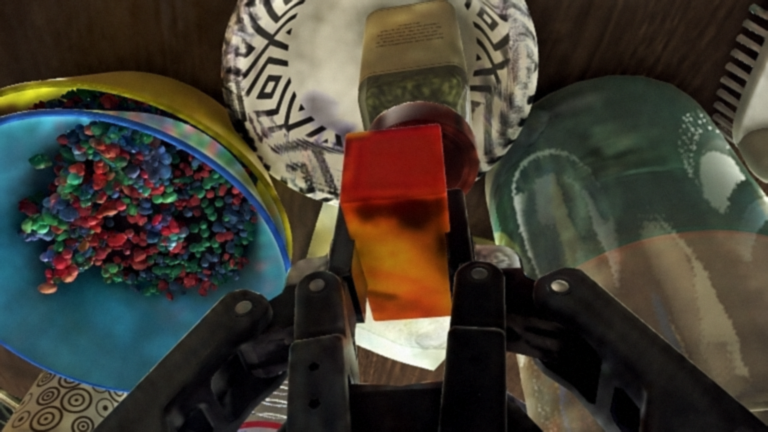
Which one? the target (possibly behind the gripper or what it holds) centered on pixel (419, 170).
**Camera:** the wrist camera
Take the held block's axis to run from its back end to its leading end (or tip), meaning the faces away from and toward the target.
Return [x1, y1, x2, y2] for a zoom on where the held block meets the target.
[260, 10, 560, 310]
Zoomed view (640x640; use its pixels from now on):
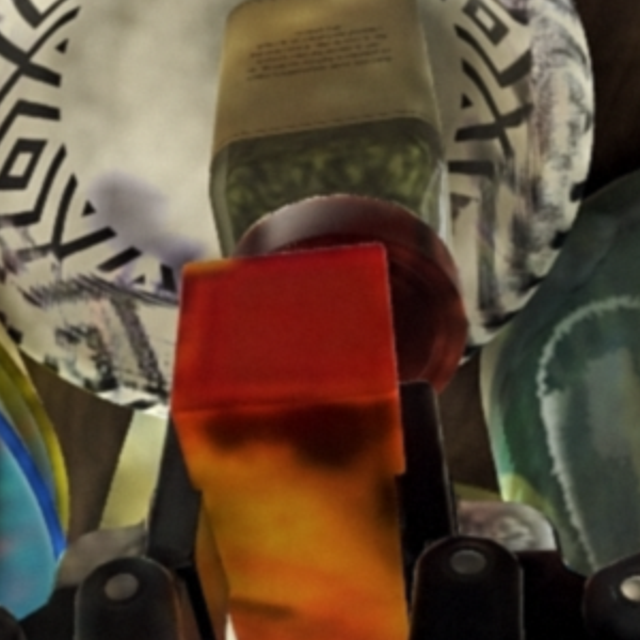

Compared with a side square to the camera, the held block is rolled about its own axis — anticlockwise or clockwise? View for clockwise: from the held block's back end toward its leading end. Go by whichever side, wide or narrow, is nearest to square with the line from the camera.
Anticlockwise

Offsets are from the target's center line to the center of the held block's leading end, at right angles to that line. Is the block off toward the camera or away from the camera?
toward the camera

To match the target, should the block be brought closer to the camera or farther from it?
Farther

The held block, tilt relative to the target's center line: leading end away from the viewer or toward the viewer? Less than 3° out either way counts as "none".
Toward

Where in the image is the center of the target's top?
(341, 341)

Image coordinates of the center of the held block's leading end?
(306, 398)

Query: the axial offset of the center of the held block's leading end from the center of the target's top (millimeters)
23

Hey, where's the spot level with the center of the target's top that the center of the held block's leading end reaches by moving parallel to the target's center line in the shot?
(306, 310)

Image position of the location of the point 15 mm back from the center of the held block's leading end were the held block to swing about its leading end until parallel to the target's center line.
(306, 464)

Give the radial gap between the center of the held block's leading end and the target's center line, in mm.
9
